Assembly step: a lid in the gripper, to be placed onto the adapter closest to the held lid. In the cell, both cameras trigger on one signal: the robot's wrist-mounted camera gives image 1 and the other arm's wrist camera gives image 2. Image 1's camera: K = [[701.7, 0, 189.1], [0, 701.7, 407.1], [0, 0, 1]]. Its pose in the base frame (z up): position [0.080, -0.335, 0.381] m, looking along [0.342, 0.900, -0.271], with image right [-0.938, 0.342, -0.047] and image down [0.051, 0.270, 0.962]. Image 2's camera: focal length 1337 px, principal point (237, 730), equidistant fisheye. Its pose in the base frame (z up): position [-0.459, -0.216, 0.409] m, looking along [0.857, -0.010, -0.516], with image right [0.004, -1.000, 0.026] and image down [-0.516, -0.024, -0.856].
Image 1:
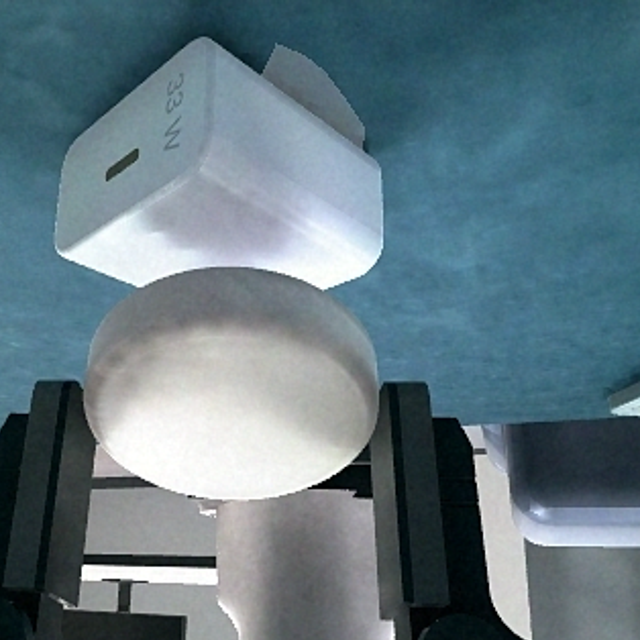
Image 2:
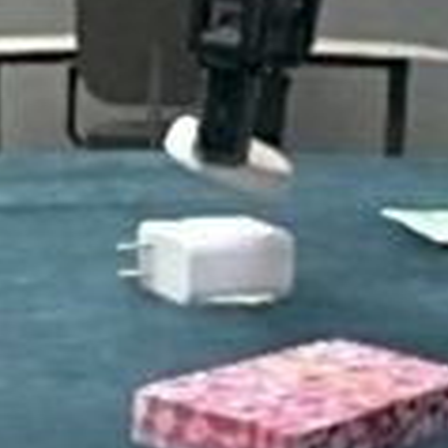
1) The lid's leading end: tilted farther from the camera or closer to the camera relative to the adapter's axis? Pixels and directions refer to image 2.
farther
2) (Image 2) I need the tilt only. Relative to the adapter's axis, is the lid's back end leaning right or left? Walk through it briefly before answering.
Leading end at (225, 169)
10 mm back along its center line: (234, 149)
If it were straight, that would be at (225, 146)
The difference has a component of 9.1 px right
At about 2.38 px/mm, that's 9.1 / 2.38 = 3.8 mm
Its back end leans asin(3.8 / 10) = 22° that way, so its leading end points left
So: right
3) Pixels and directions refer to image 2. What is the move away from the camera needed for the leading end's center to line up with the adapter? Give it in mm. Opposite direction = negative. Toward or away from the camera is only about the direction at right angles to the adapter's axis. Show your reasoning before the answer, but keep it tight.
Image 2: leading end at (225, 169), adapter at (215, 227)
Image 1: leading end at (230, 377), adapter at (215, 266)
Let g be the gap along the axis, d the offset away from image 2's camera, and s the offset to the right in image 2
s ≈ 3.6 mm
In image 2 it looks 25.2 mm out along the axis: 0.99 g + 0.17 d = 25.2
In image 1 it looks 3.9 mm across the axis (right is positive): -0.94 d - 0.34 s = 3.9
Solving: g = 26.4 mm, d = -5.5 mm
So: +5.5
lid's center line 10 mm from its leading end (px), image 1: (228, 417)
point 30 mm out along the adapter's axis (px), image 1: (209, 401)
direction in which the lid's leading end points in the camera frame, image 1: [0.07, -0.77, 0.63]
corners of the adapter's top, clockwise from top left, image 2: (139, 223), (242, 216), (292, 231), (184, 239)
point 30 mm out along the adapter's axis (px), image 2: (216, 159)
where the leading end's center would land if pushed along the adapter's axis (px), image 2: (223, 229)
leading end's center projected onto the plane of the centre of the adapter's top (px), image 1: (234, 254)
